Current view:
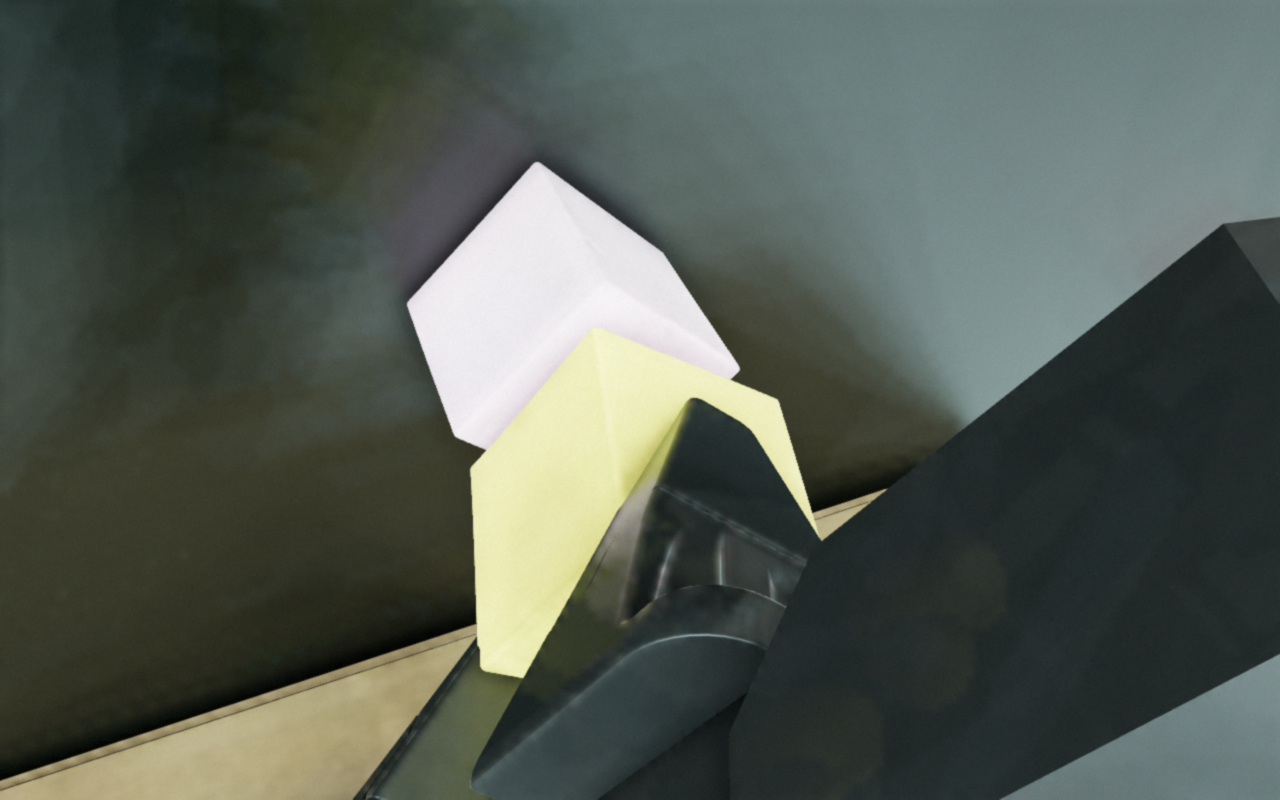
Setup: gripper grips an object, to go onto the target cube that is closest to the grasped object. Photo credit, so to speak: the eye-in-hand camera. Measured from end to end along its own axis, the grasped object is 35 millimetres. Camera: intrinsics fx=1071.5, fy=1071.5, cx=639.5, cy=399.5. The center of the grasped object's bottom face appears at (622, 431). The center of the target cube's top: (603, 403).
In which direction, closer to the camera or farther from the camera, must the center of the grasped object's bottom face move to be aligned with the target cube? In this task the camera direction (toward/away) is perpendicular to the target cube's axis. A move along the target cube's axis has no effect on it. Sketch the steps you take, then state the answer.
Leading end at (622, 431), target cube at (603, 403)
Gap along the axis ≈ 8.8 mm
Pushed straight on, it lands at (603, 394)
Its miss has a component of 8.1 px closer to the camera
Scale that way ≈ 4.22 px/mm
Offset = 8.1 / 4.22 = 1.9 mm
Answer: Farther
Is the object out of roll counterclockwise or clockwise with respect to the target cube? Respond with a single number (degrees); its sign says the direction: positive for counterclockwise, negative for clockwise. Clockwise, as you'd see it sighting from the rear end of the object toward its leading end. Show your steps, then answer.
Across its leading end, its midline runs from (526, 397) to (709, 462)
Matched to the target cube, that would run from (542, 382) to (693, 475)
So it's rolled about 13° counterclockwise
Answer: 13
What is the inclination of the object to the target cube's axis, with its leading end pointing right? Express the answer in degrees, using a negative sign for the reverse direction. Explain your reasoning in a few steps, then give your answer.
Leading end at (622, 431)
10 mm back along its center line: (631, 483)
If it were straight, that would be at (646, 478)
The difference has a component of 15.9 px left
At about 6.8 px/mm, that's 15.9 / 6.8 = 2.3 mm
Its rear end leans asin(2.3 / 10) = 13° that way, so its leading end points right
Answer: 13
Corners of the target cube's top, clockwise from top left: (606, 279), (744, 370), (601, 503), (451, 438)
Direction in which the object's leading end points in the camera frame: [-0.14, -0.74, 0.66]
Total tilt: 14 deg
